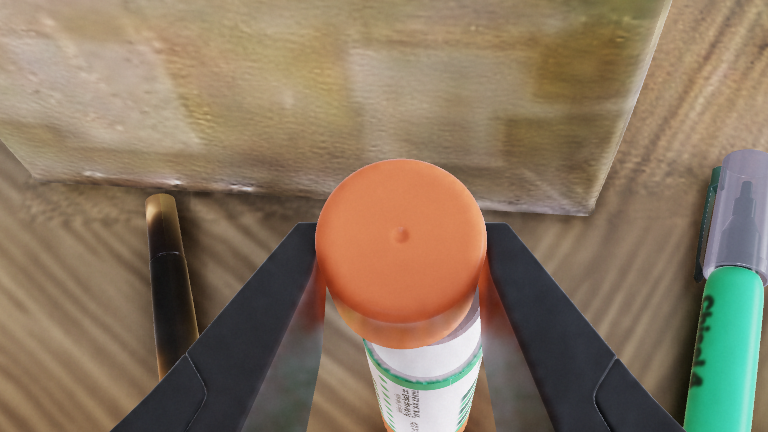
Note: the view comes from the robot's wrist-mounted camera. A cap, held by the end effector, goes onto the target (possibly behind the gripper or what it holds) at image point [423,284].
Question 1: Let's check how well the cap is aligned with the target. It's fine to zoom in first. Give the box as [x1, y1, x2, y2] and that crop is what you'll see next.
[290, 90, 580, 380]
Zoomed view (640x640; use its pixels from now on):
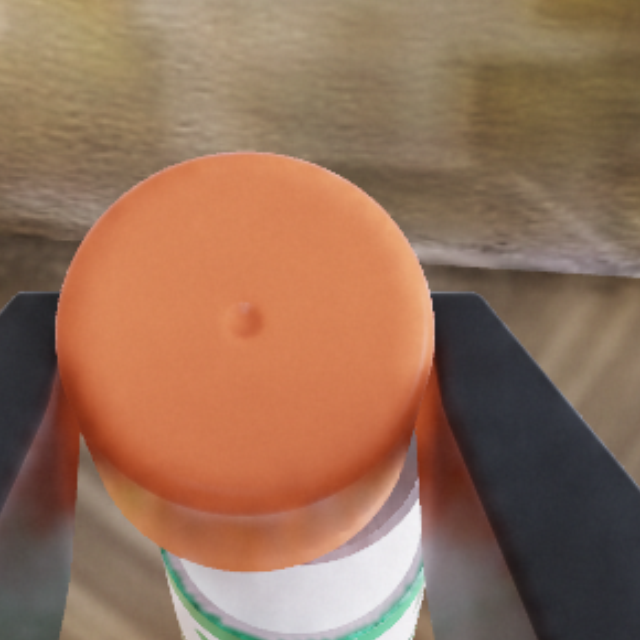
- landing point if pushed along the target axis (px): (250, 425)
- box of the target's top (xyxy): [153, 303, 437, 566]
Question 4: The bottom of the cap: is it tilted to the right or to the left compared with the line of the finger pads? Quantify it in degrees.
0°
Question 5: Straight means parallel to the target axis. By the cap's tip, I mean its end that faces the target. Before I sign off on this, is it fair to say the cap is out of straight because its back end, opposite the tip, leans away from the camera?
No
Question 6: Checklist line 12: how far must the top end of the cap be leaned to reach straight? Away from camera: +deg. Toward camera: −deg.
8°
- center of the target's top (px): (294, 429)
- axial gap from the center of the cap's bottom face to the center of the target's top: 3.0 mm
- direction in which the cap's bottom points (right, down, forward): [0.04, 0.34, 0.94]
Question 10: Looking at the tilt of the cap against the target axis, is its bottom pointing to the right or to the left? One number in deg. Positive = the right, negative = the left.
-1
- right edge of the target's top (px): (437, 424)
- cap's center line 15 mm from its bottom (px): (245, 355)
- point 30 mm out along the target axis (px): (292, 252)
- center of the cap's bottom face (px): (249, 410)
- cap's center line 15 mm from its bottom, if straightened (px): (242, 328)
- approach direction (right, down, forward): [0.05, 0.47, 0.88]
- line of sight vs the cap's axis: 15°
